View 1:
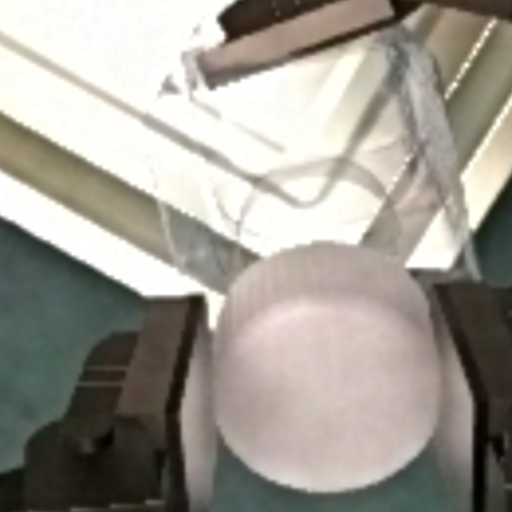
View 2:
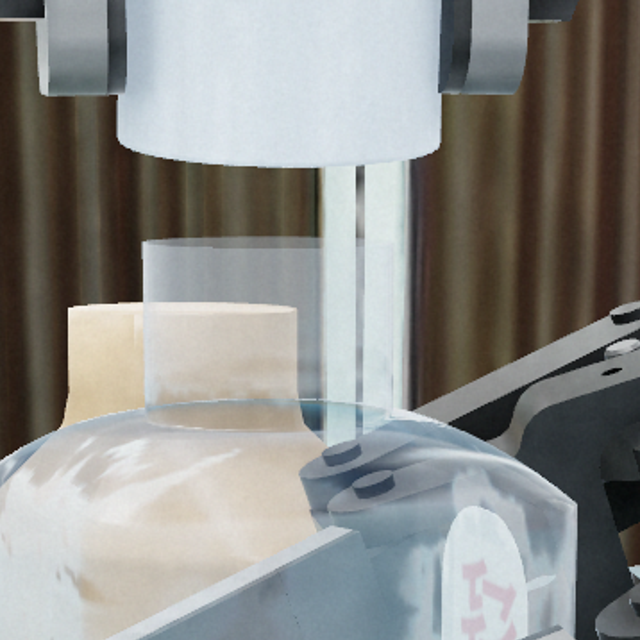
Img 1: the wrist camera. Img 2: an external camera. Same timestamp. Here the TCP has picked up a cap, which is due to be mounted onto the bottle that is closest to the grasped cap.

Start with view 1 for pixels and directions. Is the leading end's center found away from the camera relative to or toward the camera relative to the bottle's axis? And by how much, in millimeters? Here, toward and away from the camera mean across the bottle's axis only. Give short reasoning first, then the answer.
View 1: leading end at (324, 338), bottle at (316, 227)
View 2: leading end at (279, 143), bottle at (267, 412)
Let g be the gap along the axis, d the offset away from view 1's camera, and s the offset to the right in view 1
s ≈ -0.4 mm
In view 1 it looks 14.8 mm out along the axis: 0.27 g + 0.96 d = 14.8
In view 2 it looks 24.6 mm out along the axis: 0.99 g - 0.12 d + 0.02 s = 24.6
Solving: g = 25.8 mm, d = 8.1 mm
Final answer: away, 8.1 mm
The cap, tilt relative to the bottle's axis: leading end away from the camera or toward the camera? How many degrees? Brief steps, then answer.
Leading end at (324, 338)
10 mm back along its center line: (326, 377)
If it were straight, that would be at (326, 367)
The difference has a component of 11.0 px away from the camera
At about 7.37 px/mm, that's 11.0 / 7.37 = 1.5 mm
Its back end leans asin(1.5 / 10) = 9° that way, so its leading end points toward the camera
Final answer: toward, 9°
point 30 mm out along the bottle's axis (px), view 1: (323, 290)
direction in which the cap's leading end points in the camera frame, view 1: [-0.04, -0.40, 0.92]
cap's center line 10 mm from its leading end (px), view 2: (280, 31)
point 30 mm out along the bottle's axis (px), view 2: (266, 97)
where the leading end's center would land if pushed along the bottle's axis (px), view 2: (280, 423)
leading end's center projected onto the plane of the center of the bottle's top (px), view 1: (318, 278)
